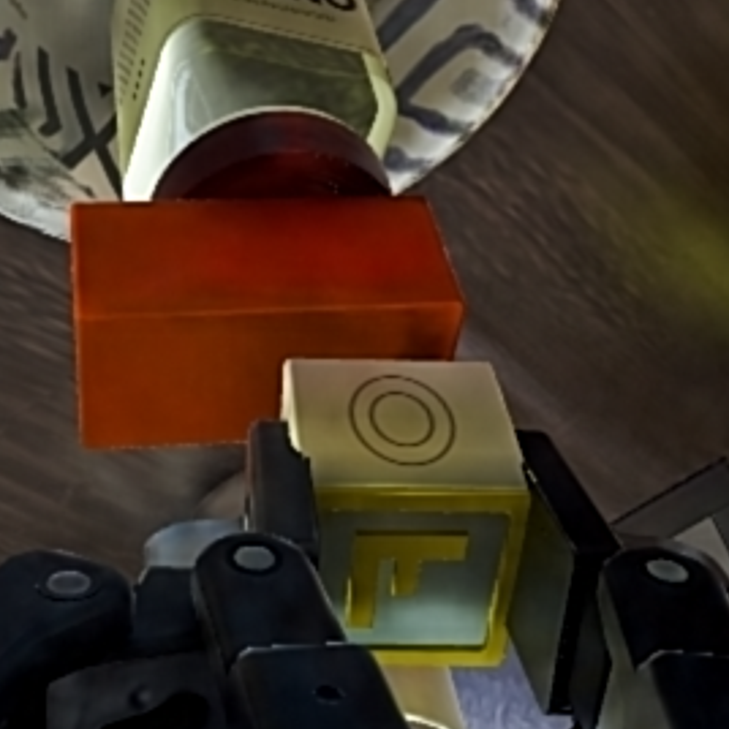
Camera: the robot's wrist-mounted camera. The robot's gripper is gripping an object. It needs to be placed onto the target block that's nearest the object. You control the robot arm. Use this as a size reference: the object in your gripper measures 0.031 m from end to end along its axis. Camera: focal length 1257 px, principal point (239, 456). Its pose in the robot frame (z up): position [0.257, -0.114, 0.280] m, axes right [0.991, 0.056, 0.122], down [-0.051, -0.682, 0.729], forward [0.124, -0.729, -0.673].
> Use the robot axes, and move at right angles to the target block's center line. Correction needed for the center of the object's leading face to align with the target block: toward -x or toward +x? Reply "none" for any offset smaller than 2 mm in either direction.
-x
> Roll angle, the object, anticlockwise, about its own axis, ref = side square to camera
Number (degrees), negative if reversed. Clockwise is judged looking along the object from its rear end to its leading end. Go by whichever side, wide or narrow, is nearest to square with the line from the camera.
-14
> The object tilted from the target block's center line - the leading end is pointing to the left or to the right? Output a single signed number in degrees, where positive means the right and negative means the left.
4
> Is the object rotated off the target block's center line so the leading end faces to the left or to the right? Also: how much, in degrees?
4° right
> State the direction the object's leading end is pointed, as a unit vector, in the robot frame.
[0.11, -0.18, -0.98]
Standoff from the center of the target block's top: 17.3 mm
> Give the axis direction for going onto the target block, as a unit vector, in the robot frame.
[0.00, 0.00, -1.00]
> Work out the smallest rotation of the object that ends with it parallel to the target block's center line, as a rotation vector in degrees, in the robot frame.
[11, 7, 0]
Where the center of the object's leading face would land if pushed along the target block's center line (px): (357, 362)
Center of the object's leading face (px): (378, 441)
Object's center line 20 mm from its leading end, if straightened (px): (407, 548)
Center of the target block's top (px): (268, 381)
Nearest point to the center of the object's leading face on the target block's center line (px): (285, 462)
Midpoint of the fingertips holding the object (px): (388, 489)
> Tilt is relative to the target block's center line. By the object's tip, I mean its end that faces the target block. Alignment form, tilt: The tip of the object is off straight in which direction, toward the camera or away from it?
The tip is off straight by 12° away from the camera.
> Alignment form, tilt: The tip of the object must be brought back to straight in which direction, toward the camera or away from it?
The tip must be brought back 12° toward the camera.
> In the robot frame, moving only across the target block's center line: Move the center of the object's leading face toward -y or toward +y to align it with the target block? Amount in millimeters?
3.4 mm -y
